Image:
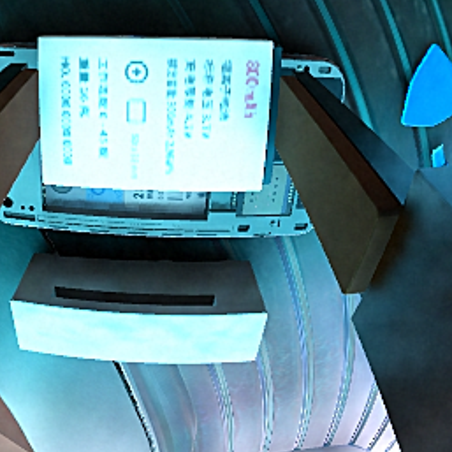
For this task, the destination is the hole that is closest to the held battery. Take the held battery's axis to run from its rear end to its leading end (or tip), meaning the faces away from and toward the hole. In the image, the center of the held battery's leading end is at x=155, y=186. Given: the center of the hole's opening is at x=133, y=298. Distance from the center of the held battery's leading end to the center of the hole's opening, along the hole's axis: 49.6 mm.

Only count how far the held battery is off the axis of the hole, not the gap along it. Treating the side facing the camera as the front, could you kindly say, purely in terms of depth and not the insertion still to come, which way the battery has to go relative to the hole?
Toward the back

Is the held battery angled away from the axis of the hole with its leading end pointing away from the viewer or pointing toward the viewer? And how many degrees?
Toward, 1°

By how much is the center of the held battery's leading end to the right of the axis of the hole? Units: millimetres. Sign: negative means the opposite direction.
4.8

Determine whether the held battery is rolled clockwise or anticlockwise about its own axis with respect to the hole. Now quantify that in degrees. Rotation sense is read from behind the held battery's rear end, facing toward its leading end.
Clockwise, 1°

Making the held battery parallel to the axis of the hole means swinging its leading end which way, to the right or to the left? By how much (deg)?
Left, 1°

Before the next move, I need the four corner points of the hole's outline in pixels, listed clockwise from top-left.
x=54, y=286, x=215, y=294, x=217, y=305, x=50, y=296

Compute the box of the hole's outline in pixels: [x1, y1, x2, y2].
[50, 286, 217, 305]

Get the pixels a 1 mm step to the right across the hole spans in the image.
3.2

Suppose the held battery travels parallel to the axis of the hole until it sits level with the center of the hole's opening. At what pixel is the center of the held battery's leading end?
x=148, y=338

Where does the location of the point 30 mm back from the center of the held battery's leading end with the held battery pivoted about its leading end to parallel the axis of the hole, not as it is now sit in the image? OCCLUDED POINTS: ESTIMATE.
x=161, y=52

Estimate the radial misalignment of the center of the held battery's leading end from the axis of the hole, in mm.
18.6 mm
